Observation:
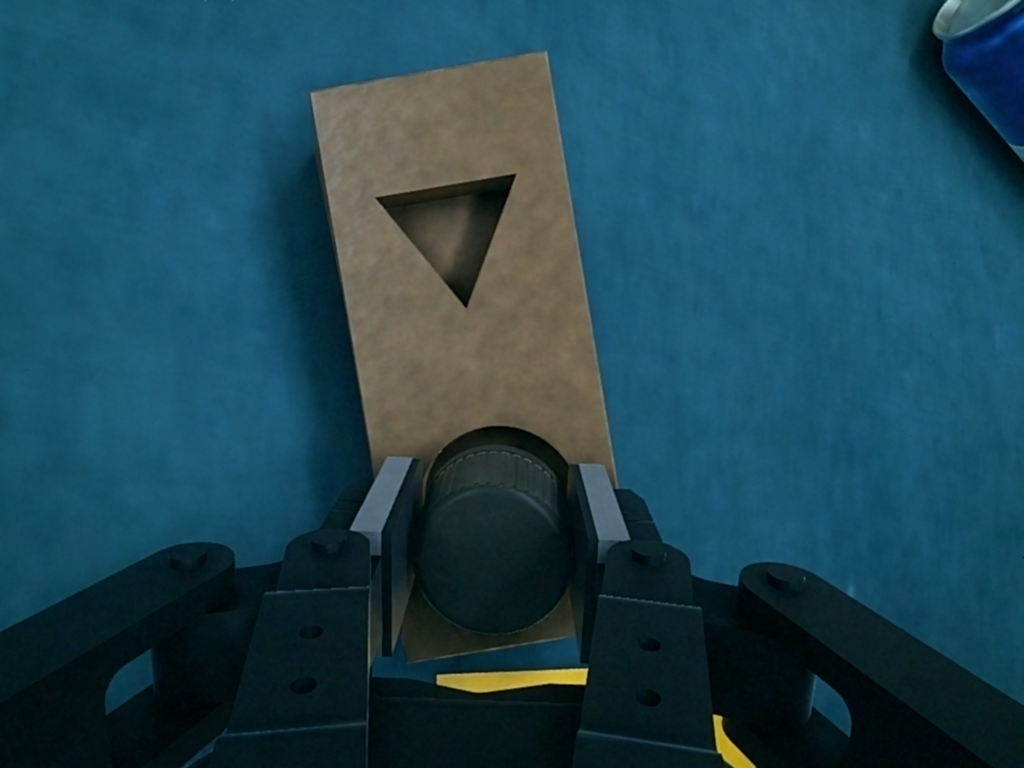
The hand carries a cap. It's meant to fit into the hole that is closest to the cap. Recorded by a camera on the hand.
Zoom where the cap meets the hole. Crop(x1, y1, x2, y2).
crop(310, 350, 660, 700)
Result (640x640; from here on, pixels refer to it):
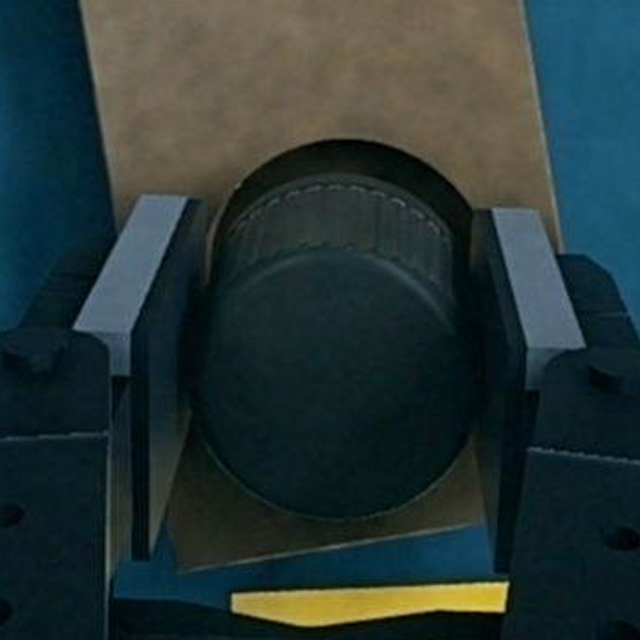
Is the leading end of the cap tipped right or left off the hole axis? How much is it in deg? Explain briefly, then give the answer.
Leading end at (341, 303)
10 mm back along its center line: (337, 345)
If it were straight, that would be at (338, 322)
The difference has a component of 1.3 px left
At about 9.65 px/mm, that's 1.3 / 9.65 = 0.1 mm
Its tail end leans asin(0.1 / 10) = 1° that way, so its leading end points right
Final answer: right, 1°
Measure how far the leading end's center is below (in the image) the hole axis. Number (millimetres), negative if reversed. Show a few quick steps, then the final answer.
Leading end at (341, 303), hole at (347, 295)
Gap along the axis ≈ 5.9 mm
Pushed straight in, it lands at (342, 293)
Its miss has a component of 1.6 px up in the image
Scale that way ≈ 8.68 px/mm
Offset = 1.6 / 8.68 = 0.2 mm
Final answer: -0.2
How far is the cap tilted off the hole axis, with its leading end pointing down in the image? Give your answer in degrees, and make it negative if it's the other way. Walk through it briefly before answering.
Leading end at (341, 303)
10 mm back along its center line: (337, 345)
If it were straight, that would be at (338, 322)
The difference has a component of 23.8 px down in the image
At about 9.61 px/mm, that's 23.8 / 9.61 = 2.5 mm
Its tail end leans asin(2.5 / 10) = 14° that way, so its leading end points up in the image
Final answer: -14
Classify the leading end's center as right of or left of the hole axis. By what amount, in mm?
left, 0.6 mm
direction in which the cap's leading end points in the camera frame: [0.02, -0.27, 0.96]
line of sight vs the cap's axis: 26°
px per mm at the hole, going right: 8.7
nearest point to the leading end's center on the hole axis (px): (346, 305)
